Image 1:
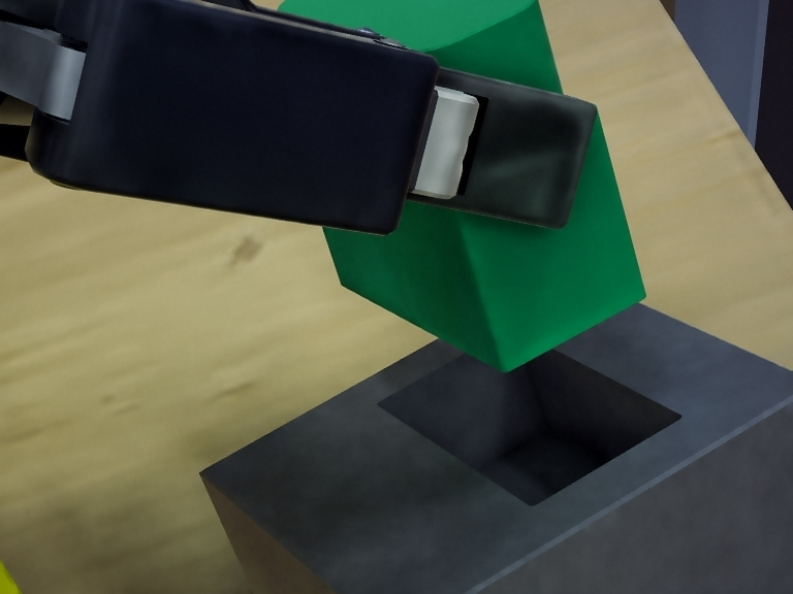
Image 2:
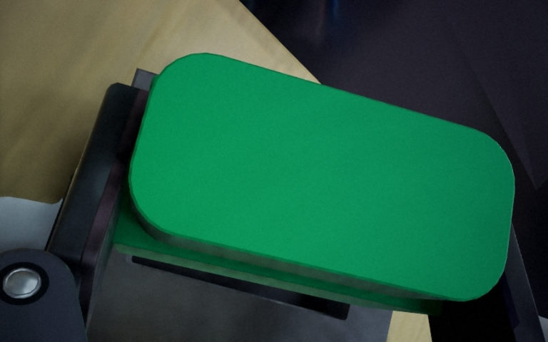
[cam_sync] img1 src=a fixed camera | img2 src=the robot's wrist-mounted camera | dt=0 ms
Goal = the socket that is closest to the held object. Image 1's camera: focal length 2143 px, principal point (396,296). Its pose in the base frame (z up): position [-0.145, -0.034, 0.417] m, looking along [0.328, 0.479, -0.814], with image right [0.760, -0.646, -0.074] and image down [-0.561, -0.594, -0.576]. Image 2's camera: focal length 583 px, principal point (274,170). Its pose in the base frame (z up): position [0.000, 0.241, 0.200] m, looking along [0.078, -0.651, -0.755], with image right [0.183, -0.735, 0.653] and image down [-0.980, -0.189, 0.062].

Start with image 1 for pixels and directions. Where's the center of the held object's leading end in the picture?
(486,290)

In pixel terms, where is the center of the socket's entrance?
(520,409)

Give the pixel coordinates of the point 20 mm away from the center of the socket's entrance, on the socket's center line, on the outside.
(487,320)

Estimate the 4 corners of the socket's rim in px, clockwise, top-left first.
(375,404), (511,327), (684,416), (532,507)

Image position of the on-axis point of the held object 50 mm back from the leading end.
(413,45)

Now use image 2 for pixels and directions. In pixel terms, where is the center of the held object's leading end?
(260,218)

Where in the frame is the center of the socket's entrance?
(253,235)

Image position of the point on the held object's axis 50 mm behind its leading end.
(320,186)

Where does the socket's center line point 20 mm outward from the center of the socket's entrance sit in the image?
(264,232)

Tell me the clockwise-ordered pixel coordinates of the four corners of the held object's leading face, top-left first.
(150,125), (388,188), (367,308), (115,251)

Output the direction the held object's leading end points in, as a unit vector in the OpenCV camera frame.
[-0.22, 0.18, 0.96]

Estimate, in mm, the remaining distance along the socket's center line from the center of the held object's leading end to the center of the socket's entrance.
24.2 mm

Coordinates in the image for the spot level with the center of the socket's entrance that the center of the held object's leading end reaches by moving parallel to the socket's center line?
(247,223)

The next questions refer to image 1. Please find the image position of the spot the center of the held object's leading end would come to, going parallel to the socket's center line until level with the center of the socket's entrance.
(526,399)

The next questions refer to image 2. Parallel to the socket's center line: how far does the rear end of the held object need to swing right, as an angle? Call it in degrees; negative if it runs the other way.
-3

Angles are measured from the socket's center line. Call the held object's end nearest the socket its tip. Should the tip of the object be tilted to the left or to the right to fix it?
The tip should be tilted to the right.

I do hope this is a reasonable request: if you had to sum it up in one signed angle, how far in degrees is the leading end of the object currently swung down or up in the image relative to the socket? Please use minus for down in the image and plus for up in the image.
-2°

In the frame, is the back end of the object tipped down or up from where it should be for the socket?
up

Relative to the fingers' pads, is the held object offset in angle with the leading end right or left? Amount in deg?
0°

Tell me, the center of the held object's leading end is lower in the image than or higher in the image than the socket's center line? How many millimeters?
higher, 3.3 mm

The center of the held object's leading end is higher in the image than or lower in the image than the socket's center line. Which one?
higher

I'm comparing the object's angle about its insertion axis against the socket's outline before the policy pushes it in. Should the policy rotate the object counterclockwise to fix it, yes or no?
No.
